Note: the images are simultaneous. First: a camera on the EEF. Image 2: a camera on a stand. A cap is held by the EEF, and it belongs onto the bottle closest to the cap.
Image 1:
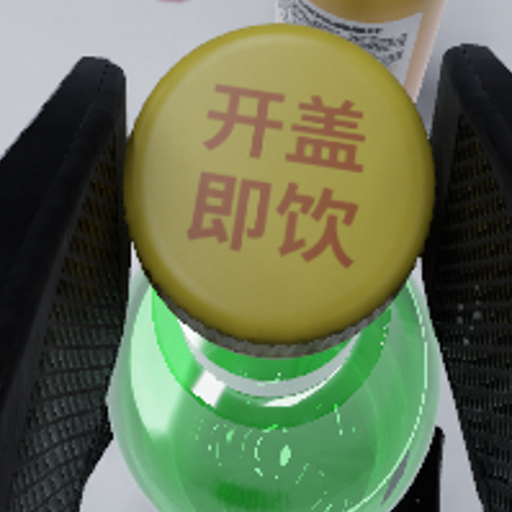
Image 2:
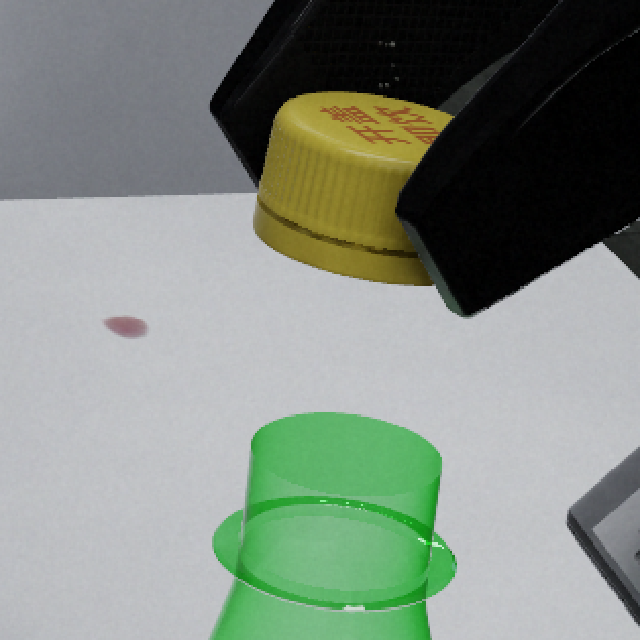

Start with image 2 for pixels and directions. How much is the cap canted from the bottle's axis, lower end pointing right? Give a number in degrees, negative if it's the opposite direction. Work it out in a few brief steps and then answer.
Lower end at (366, 245)
10 mm back along its center line: (380, 174)
If it were straight, that would be at (374, 175)
The difference has a component of 5.7 px right
At about 7.63 px/mm, that's 5.7 / 7.63 = 0.7 mm
Its upper end leans asin(0.7 / 10) = 4° that way, so its lower end points left
Answer: -4
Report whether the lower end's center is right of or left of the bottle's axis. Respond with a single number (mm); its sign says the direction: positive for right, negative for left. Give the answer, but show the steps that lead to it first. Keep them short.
Lower end at (366, 245), bottle at (346, 453)
Gap along the axis ≈ 30.2 mm
Pushed straight on, it lands at (341, 451)
Its miss has a component of 5.6 px left
Scale that way ≈ 7.45 px/mm
Offset = 5.6 / 7.45 = 0.8 mm
Answer: -0.8
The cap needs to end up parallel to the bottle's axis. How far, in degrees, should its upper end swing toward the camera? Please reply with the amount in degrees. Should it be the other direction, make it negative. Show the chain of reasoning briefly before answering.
If it were straight, the cap would be seen about 68° from end-on
It's seen about 73° from end-on
Its upper end leans 73 - 68 = 5° away from the camera, so its lower end points toward the camera
Answer: 5
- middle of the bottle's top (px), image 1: (270, 269)
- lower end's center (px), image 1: (276, 201)
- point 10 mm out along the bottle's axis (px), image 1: (270, 250)
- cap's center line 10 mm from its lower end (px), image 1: (278, 184)
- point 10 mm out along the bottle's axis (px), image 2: (355, 385)
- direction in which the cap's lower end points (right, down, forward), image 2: [-0.18, 0.93, 0.32]
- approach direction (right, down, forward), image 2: [-0.11, 0.91, 0.39]
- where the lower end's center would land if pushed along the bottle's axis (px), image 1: (275, 266)
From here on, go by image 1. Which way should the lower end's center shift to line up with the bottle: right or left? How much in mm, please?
0.7 mm left
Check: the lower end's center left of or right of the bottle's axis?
right
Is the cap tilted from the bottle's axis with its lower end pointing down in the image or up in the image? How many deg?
6° up
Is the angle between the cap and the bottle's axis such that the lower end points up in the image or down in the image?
up
